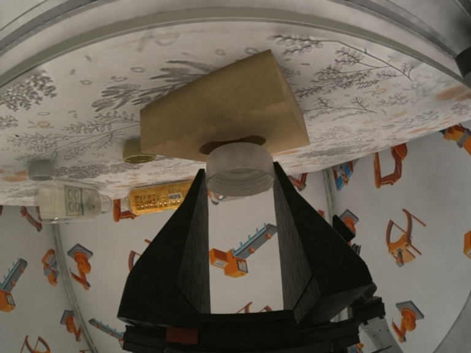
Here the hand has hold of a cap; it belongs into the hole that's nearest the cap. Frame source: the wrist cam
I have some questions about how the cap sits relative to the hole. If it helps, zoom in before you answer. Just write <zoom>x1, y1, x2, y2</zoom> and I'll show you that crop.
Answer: <zoom>170, 70, 320, 220</zoom>
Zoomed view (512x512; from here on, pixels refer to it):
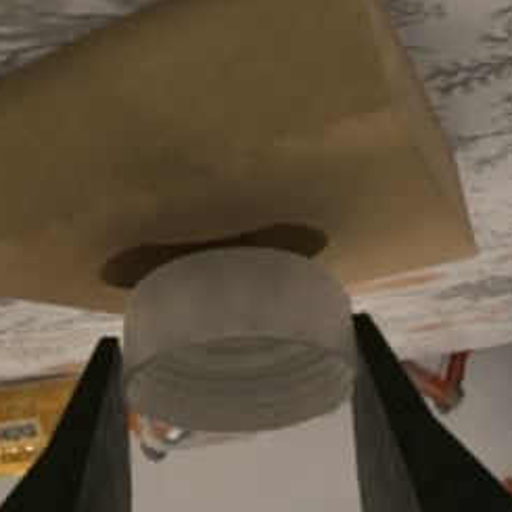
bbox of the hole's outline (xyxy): [98, 222, 328, 291]
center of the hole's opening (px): [214, 261]
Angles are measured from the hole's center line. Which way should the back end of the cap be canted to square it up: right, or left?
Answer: It should be canted right.
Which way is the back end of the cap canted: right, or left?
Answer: It's canted left.
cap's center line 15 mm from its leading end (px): [241, 385]
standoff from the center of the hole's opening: 8.8 mm
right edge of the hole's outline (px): [328, 243]
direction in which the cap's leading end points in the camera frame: [-0.04, -0.90, 0.43]
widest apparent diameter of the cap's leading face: 222 px
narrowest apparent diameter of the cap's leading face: 113 px
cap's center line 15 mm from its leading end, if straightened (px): [250, 391]
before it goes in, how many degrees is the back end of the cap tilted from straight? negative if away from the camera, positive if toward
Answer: +20°
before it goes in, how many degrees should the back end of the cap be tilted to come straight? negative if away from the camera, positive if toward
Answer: -20°
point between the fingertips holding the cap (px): [241, 390]
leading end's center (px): [237, 307]
